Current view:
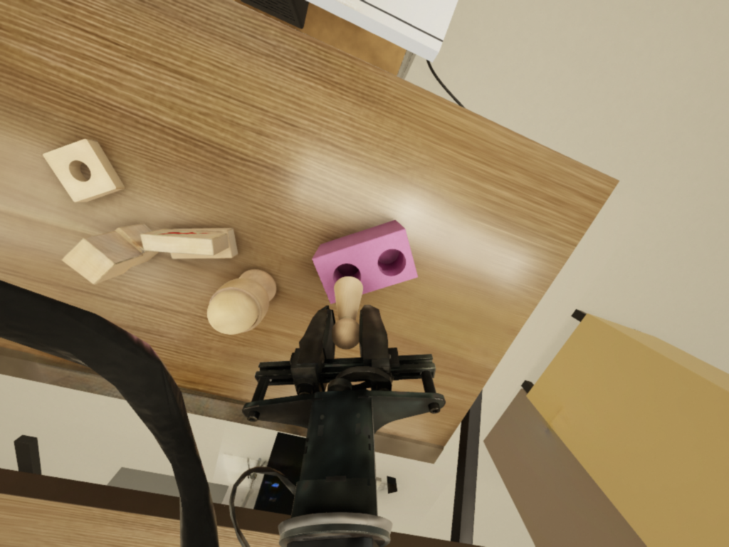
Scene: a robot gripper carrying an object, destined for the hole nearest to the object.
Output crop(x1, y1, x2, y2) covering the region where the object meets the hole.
crop(290, 250, 420, 380)
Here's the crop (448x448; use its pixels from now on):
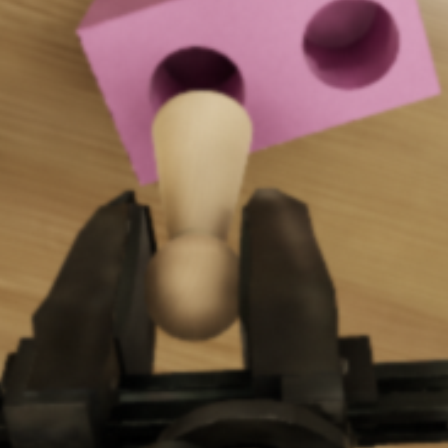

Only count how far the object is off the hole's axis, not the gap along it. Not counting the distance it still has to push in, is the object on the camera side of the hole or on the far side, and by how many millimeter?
On the far side, 3.7 mm.

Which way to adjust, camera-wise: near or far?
Near.

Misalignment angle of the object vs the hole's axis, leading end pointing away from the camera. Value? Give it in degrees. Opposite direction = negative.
-14

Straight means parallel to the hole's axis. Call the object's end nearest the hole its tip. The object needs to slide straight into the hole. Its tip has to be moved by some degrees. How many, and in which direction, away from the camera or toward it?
14 degrees, away from the camera.

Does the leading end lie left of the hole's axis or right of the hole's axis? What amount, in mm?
Right, 2.1 mm

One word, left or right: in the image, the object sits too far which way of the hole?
right

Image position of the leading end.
(202, 131)

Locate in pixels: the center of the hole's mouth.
(197, 92)

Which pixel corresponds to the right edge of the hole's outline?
(245, 96)

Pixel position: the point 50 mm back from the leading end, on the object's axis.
(195, 286)

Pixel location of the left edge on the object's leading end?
(152, 127)

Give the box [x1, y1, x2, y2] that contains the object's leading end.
[152, 90, 252, 169]

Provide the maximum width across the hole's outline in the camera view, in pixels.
97 px

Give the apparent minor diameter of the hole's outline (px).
89 px

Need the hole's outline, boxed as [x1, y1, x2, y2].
[148, 46, 245, 136]

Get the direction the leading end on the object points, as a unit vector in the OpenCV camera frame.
[-0.03, -0.56, 0.83]

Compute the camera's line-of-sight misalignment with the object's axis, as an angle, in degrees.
37°

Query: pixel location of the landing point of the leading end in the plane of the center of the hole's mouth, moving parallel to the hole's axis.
(204, 106)
